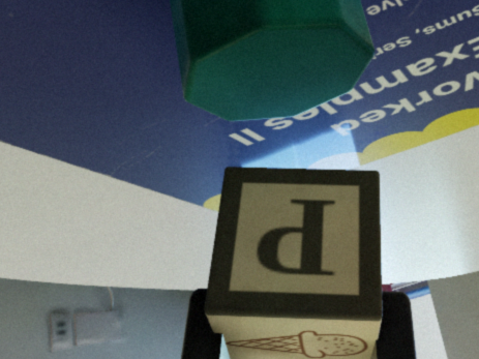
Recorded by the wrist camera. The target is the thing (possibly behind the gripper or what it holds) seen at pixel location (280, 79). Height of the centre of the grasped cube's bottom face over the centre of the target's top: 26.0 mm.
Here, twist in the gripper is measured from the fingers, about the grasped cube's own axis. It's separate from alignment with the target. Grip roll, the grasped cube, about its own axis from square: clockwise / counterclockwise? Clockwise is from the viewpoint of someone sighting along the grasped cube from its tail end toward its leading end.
Counterclockwise
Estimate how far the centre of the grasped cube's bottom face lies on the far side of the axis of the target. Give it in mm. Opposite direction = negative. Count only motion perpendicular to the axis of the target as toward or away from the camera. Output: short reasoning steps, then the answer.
Leading end at x=304, y=208, target at x=280, y=79
Gap along the axis ≈ 26.0 mm
Pushed straight on, it lands at x=282, y=98
Its miss has a component of 18.8 px farther from the camera
Scale that way ≈ 2.18 px/mm
Offset = 18.8 / 2.18 = 8.6 mm
Answer: 8.6
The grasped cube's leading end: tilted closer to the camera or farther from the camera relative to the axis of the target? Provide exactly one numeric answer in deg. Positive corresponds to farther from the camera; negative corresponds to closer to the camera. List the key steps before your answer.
If it were straight, the grasped cube would be seen about 73° from end-on
It's seen about 60° from end-on
Its tail end leans 73 - 60 = 13° closer to the camera, so its leading end points farther from the camera
Answer: 13
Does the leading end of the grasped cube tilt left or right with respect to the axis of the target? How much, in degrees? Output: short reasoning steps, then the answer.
Leading end at x=304, y=208
20 mm back along its center line: x=298, y=301
If it were straight, that would be at x=323, y=305
The difference has a component of 23.0 px left
At about 5.24 px/mm, that's 23.0 / 5.24 = 4.4 mm
Its tail end leans asin(4.4 / 20) = 13° that way, so its leading end points right
Answer: Right, 13°
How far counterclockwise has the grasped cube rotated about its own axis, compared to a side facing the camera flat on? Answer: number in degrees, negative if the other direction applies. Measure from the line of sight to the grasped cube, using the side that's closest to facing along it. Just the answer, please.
3
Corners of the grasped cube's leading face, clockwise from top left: x=224, y=165, x=379, y=169, x=370, y=245, x=242, y=241
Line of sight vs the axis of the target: 61°
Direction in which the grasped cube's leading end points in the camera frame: [0.04, -0.81, 0.58]
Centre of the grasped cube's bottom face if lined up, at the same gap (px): x=303, y=195
